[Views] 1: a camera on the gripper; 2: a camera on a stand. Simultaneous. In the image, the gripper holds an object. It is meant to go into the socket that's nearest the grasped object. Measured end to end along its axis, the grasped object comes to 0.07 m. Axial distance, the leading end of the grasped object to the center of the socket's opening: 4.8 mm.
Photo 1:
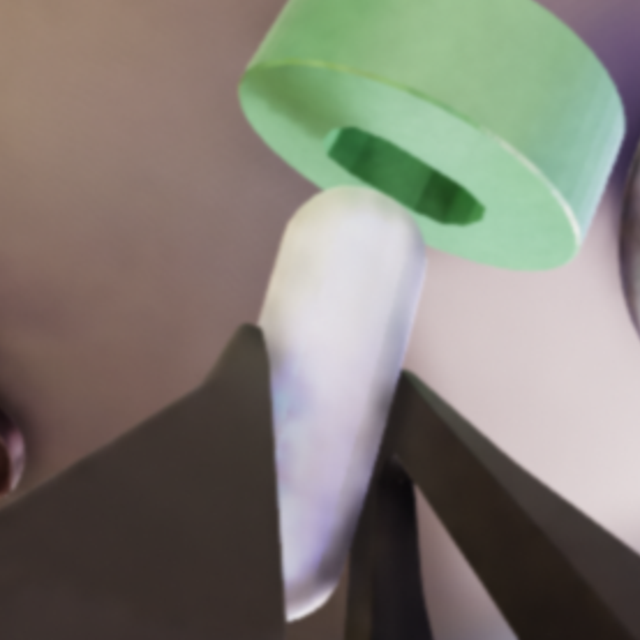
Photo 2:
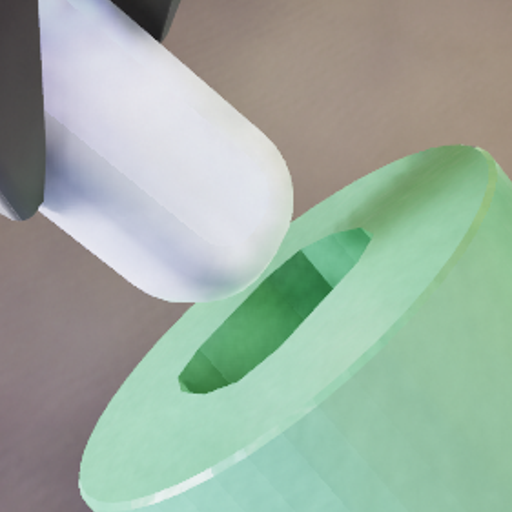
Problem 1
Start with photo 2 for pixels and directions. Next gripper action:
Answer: Tilt the object's rear end 9.9° to the right and 7.3° away from the viewer, pivoting on its leading end. Move the object 3 mm to the left and 2 mm toward the viewer. Then guide it straight in.
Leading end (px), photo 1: (369, 194)
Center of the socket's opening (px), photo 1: (402, 179)
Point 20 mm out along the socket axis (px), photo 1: (347, 286)
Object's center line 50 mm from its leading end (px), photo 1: (286, 497)
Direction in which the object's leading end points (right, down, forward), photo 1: [0.27, -0.96, 0.10]
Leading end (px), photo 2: (261, 260)
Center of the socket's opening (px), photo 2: (272, 308)
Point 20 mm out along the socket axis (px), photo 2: (164, 180)
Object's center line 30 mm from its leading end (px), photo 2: (69, 101)
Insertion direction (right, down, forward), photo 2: [0.64, 0.76, 0.12]
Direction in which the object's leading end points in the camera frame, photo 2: [0.75, 0.62, 0.24]
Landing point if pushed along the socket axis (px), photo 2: (286, 289)
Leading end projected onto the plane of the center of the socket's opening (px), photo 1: (382, 170)
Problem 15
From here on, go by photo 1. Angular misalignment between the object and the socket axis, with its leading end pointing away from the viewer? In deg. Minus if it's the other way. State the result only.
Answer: 0.8
